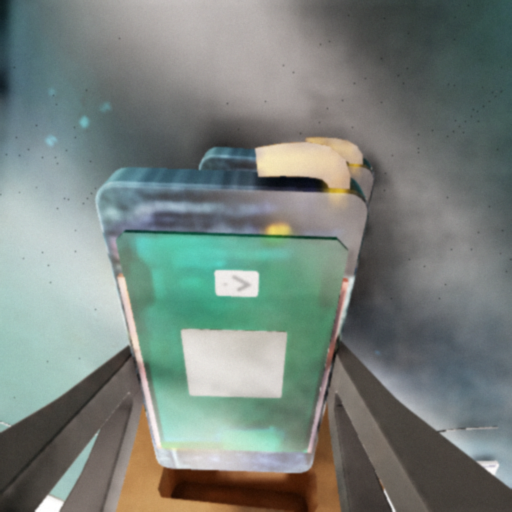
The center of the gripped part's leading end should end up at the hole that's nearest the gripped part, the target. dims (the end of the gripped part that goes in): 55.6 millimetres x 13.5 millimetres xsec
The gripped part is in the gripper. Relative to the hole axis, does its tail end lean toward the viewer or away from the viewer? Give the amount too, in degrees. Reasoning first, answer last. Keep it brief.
If it were straight, the gripped part would be seen about 27° from end-on
It's seen about 27° from end-on
Its tail end leans 27 - 27 = 0°
Answer: 0°
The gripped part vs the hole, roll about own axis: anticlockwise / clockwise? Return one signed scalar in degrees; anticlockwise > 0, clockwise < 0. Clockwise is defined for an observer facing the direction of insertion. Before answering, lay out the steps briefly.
Across its leading end, its midline runs from [166, 453] to [304, 458]
Matched to the hole, that would run from [167, 449] to [304, 462]
So it's rolled about 3° anticlockwise
Answer: 3
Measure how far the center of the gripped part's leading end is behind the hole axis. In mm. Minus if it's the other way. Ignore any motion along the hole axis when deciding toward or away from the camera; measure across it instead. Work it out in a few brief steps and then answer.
Leading end at [235, 456], hole at [239, 479]
Gap along the axis ≈ 11.6 mm
Pushed straight in, it lands at [235, 471]
Its miss has a component of 7.7 px away from the viewer
Scale that way ≈ 2.71 px/mm
Offset = 7.7 / 2.71 = 2.8 mm
Answer: 2.8
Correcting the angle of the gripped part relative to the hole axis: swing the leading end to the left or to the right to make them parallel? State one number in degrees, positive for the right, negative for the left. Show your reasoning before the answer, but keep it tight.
Leading end at [235, 456]
50 mm back along its center line: [235, 369]
If it were straight, that would be at [237, 370]
The difference has a component of 1.9 px to the left
At about 3.34 px/mm, that's 1.9 / 3.34 = 0.6 mm
Its tail end leans asin(0.6 / 50) = 1° that way, so its leading end points to the right
Answer: -1
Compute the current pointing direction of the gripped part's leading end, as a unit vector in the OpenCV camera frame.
[-0.03, 0.83, 0.56]
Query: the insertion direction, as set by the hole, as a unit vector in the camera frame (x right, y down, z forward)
[-0.04, 0.82, 0.57]
